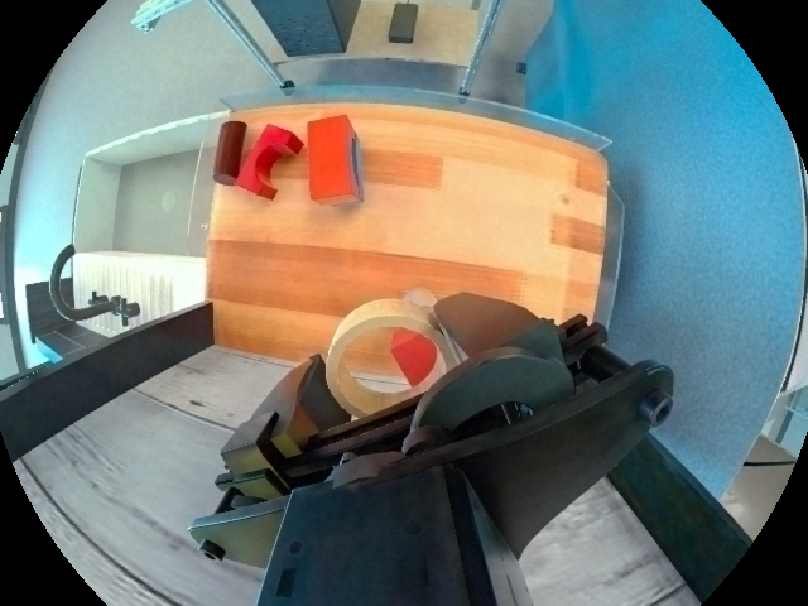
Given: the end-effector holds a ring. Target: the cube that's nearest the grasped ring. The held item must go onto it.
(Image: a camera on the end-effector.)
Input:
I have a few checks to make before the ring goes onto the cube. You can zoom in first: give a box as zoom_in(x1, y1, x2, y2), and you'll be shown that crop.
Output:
zoom_in(250, 160, 550, 460)
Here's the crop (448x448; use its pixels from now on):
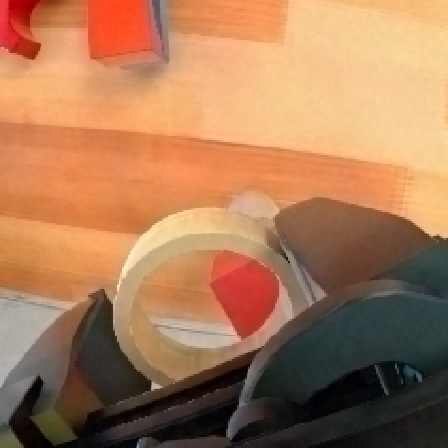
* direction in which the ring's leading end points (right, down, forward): [-0.07, -0.32, 0.95]
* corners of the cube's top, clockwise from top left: (207, 284), (291, 240), (331, 318), (250, 358)
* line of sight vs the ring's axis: 29°

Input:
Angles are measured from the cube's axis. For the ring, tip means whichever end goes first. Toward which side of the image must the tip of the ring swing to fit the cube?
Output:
Right

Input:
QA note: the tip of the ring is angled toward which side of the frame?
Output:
Left
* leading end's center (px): (209, 290)
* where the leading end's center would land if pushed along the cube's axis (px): (215, 255)

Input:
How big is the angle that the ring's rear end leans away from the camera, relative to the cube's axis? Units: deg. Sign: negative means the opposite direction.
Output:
10

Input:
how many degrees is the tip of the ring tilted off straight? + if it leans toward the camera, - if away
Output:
+10°

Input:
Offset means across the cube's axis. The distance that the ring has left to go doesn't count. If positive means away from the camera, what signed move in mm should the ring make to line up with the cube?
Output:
+16.3 mm
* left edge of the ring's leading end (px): (123, 296)
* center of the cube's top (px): (270, 302)
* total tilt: 11°
